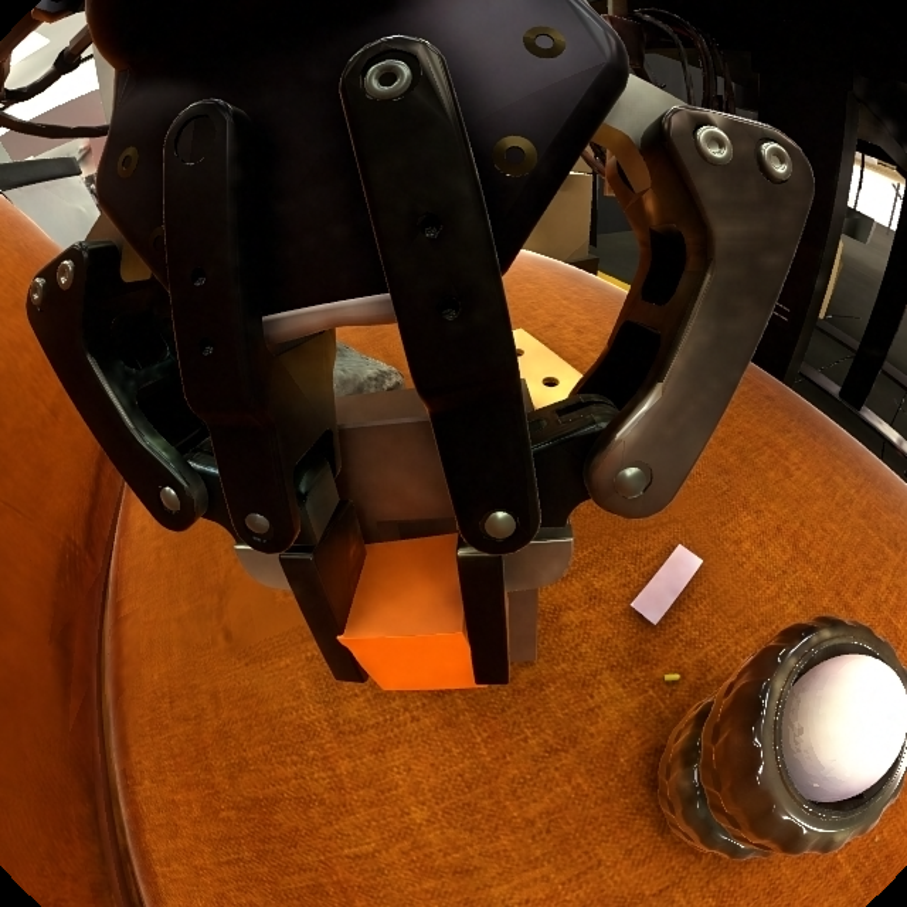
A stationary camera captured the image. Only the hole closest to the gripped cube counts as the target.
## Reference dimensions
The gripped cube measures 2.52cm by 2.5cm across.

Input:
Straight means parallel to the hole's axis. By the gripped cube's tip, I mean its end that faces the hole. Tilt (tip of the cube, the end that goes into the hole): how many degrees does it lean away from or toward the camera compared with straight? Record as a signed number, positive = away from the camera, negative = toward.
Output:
-8.5°

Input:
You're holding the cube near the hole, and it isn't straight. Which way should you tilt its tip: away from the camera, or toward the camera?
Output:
away

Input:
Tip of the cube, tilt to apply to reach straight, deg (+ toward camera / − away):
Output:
-8.5°

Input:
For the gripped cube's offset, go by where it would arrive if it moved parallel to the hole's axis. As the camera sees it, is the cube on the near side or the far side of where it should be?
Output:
the far side

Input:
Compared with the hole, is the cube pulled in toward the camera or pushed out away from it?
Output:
Pushed out

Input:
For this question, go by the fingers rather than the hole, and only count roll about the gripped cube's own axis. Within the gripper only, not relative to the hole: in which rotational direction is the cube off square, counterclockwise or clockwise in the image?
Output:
Counterclockwise

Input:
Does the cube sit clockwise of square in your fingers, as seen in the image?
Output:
No

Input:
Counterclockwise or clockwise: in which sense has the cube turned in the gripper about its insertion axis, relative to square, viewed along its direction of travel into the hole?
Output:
Counterclockwise

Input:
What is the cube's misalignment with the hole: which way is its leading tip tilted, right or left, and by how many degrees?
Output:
Left, 2.0 degrees

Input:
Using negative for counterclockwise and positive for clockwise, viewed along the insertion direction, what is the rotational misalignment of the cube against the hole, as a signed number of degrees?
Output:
-6.8°

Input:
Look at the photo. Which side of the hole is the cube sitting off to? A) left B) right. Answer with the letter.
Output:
A
